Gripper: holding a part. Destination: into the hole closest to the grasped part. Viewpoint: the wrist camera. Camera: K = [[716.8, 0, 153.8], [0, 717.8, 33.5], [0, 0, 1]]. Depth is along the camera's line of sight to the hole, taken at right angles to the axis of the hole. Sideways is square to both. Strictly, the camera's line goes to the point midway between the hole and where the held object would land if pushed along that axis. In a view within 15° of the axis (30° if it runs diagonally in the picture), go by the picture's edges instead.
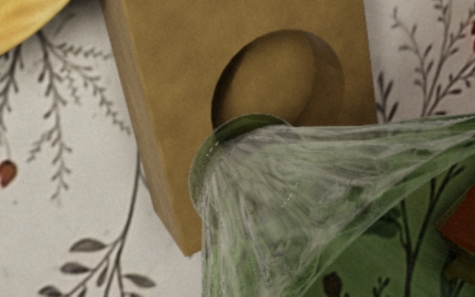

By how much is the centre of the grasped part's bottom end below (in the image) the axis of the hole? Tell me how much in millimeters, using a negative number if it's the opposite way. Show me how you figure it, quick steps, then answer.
Leading end at (246, 171), hole at (280, 101)
Gap along the axis ≈ 5.3 mm
Pushed straight in, it lands at (236, 161)
Its miss has a component of 73.9 px toward the bottom of the picture
Scale that way ≈ 4.17 px/mm
Offset = 73.9 / 4.17 = 17.7 mm
=> +17.7

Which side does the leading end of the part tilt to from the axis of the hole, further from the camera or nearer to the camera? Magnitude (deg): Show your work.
If it were straight, the part would be seen about 38° from end-on
It's seen about 38° from end-on
Its rear end leans 38 - 38 = 0°
=> 0°

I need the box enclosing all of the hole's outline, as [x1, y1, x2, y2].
[211, 29, 344, 169]

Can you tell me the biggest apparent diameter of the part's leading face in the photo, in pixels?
128 px

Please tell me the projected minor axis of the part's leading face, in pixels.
103 px

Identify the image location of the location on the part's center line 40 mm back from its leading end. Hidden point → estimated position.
(343, 268)

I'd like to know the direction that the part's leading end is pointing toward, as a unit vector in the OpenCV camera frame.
[-0.33, -0.27, 0.91]

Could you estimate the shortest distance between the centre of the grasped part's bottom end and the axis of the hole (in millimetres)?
17.8 mm
